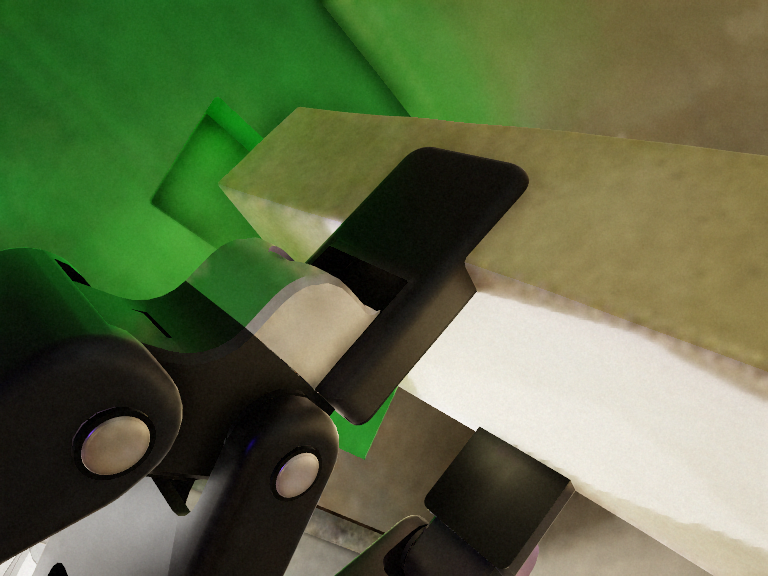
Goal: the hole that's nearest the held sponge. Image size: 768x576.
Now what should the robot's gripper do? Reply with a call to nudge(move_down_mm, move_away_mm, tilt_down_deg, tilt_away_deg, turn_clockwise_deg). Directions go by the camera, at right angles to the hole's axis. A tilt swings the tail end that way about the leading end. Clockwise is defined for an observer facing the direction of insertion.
nudge(-2.2, -3.9, -8, 2, -12)
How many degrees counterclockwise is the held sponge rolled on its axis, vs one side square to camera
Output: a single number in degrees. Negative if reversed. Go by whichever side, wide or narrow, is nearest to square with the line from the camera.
-25.3
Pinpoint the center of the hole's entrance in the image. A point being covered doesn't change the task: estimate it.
(297, 238)
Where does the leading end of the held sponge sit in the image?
(335, 254)
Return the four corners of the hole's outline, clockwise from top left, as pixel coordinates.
(216, 94), (398, 263), (357, 345), (147, 201)
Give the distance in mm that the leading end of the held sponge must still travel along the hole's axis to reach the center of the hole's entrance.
10.3 mm
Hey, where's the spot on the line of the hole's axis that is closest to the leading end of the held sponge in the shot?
(324, 242)
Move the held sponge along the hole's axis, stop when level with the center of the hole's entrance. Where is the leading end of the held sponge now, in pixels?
(308, 249)
